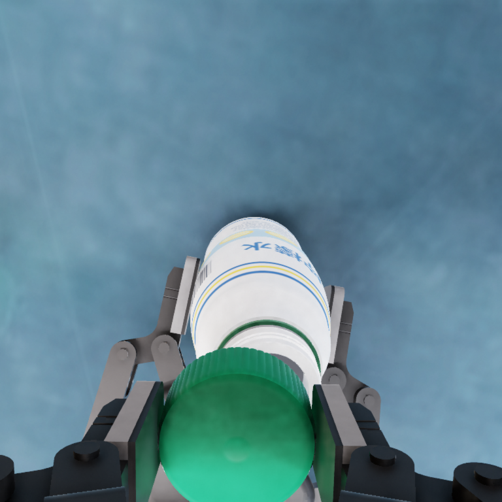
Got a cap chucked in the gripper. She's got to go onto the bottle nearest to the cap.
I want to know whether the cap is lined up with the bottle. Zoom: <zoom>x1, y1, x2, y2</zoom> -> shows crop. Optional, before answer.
<zoom>50, 192, 360, 502</zoom>
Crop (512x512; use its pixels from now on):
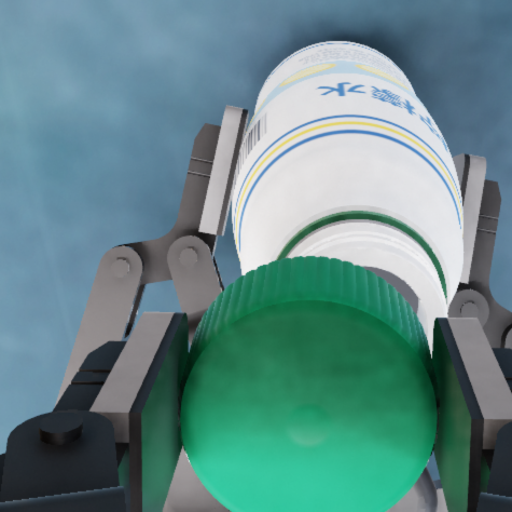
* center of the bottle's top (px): (360, 329)
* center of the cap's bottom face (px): (310, 369)
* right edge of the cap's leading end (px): (431, 363)
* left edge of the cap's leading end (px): (189, 375)
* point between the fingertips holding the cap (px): (309, 384)
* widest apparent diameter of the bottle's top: 176 px
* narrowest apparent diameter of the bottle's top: 162 px
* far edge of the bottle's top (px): (364, 410)
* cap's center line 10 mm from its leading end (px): (309, 399)
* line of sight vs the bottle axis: 26°
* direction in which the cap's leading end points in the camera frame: [-0.01, -0.19, 0.98]
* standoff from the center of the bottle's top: 19.5 mm
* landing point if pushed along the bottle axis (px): (310, 320)
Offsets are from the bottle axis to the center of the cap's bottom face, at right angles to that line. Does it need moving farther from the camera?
Yes.
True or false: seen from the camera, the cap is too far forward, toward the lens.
True
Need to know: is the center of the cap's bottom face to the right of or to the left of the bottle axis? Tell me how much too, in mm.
9.6 mm left
